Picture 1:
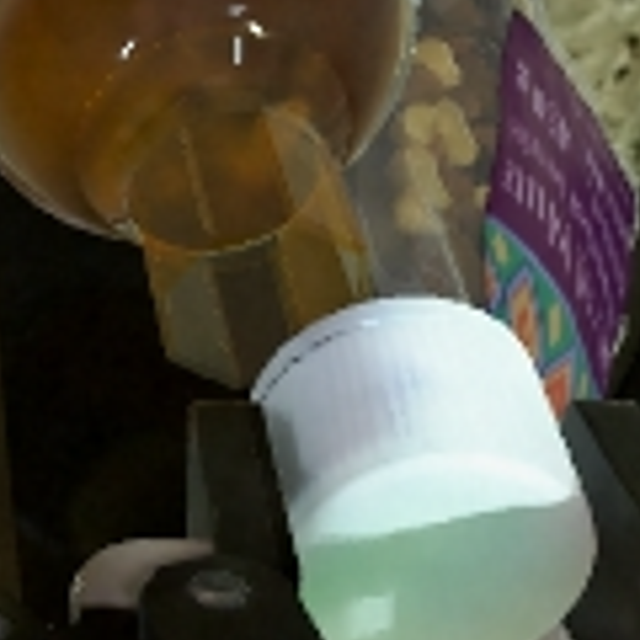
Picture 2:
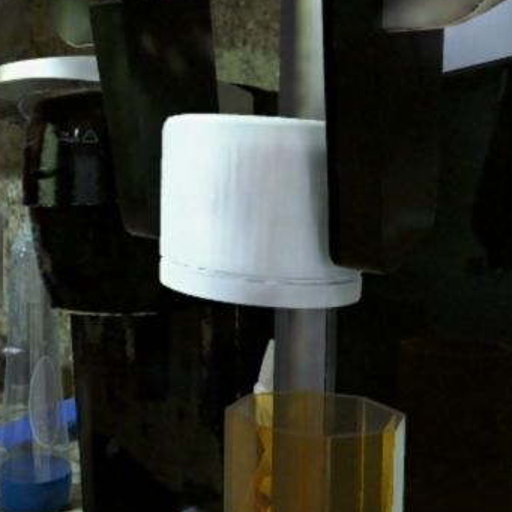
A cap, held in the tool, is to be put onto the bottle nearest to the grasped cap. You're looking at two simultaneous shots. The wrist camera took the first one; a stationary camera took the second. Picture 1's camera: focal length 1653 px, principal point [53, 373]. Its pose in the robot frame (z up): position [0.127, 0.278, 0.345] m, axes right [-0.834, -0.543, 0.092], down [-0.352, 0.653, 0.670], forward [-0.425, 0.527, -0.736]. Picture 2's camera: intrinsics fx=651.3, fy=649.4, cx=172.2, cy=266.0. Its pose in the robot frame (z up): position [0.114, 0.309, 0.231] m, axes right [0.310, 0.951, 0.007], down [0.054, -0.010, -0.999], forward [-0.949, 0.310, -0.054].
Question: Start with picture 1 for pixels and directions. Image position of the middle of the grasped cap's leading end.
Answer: [390, 412]
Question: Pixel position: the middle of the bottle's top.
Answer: [264, 305]
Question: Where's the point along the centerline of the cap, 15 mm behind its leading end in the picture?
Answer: [410, 512]
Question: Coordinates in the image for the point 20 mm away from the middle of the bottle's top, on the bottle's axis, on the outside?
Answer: [300, 429]
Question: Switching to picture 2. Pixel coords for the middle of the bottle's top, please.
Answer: [314, 411]
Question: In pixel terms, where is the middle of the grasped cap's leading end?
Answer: [258, 286]
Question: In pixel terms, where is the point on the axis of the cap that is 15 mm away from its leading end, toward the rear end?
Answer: [267, 189]
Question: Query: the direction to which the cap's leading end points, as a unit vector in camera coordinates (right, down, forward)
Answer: [-0.07, 0.98, 0.17]
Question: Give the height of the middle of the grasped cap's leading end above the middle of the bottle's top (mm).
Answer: 18
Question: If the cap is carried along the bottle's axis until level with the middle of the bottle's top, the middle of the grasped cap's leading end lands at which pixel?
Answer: [257, 398]
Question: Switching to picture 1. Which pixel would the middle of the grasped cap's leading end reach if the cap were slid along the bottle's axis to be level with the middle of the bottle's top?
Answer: [352, 304]
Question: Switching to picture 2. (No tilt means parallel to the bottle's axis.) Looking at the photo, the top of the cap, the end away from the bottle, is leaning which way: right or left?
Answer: right
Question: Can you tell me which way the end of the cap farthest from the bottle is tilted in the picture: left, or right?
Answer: Right
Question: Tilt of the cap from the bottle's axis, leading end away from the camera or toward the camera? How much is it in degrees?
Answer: 6 degrees away
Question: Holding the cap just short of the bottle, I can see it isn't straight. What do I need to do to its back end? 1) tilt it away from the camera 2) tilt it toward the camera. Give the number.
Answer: 1
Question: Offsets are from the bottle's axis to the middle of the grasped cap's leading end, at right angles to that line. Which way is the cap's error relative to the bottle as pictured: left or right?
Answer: Left
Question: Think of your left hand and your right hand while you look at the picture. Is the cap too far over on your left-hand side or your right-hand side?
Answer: It's too far over on the left-hand side.
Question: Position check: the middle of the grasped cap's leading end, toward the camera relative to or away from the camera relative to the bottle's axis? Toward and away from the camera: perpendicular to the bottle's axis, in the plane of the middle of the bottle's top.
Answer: away
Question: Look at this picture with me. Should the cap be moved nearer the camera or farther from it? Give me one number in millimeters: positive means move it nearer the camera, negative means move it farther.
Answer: +5 mm
